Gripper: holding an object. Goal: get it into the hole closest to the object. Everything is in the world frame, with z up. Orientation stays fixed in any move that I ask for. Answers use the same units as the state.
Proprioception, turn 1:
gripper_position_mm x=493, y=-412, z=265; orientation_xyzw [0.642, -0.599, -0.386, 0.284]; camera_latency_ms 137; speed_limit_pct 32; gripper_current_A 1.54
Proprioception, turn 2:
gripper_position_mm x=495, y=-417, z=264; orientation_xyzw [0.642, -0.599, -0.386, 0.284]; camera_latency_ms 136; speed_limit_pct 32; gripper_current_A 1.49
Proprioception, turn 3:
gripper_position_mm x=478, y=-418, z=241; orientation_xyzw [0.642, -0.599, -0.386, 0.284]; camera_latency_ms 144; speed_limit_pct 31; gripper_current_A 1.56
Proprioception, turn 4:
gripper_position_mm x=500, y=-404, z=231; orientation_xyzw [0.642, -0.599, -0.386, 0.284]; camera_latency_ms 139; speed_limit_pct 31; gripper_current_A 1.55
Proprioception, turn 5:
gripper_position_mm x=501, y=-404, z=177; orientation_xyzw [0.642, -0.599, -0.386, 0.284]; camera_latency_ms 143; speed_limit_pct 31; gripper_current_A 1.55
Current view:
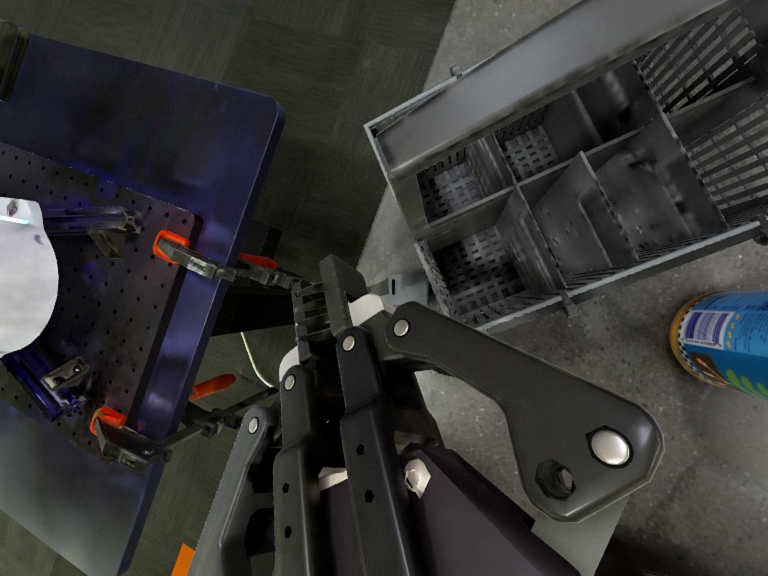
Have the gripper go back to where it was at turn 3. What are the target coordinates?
x=478, y=-418, z=241

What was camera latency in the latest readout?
143 ms
